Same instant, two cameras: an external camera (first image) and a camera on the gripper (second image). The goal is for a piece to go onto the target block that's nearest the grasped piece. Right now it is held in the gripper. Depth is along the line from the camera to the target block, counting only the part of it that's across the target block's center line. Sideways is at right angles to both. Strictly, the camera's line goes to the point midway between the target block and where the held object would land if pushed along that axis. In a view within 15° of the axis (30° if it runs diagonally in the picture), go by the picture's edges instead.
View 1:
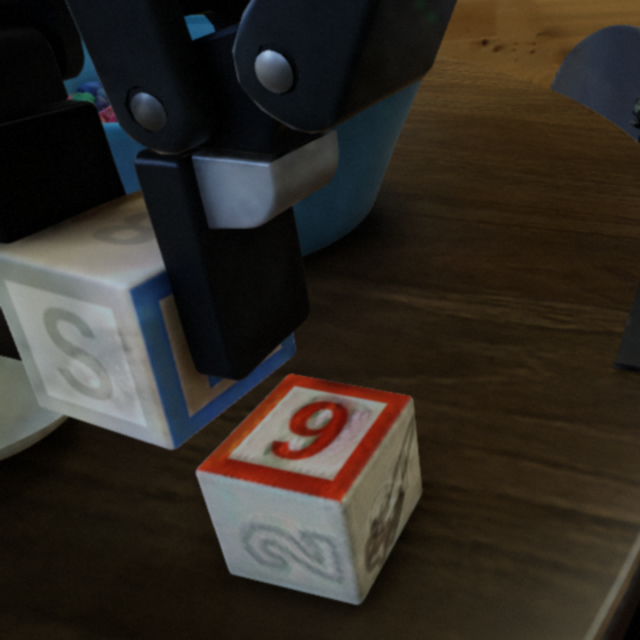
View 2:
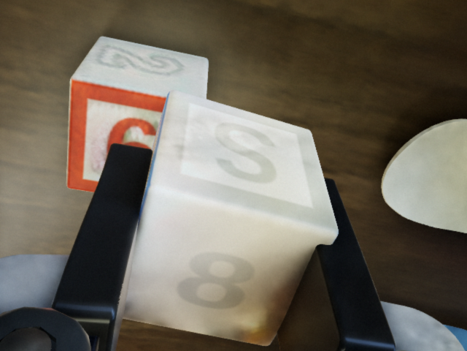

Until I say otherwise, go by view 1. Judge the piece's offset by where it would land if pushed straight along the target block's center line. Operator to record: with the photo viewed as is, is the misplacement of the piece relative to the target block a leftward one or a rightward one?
Leftward

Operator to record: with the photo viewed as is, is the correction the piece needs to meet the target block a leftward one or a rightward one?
Rightward

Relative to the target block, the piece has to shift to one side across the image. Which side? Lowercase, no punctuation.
right

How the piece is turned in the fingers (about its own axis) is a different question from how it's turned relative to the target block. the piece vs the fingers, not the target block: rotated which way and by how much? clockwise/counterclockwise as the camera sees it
clockwise, 6°

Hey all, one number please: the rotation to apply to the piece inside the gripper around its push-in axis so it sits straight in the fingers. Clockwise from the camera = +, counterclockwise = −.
-6°

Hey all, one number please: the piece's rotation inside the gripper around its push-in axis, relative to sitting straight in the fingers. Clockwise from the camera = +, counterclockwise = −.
6°

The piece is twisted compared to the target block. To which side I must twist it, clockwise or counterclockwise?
Counterclockwise
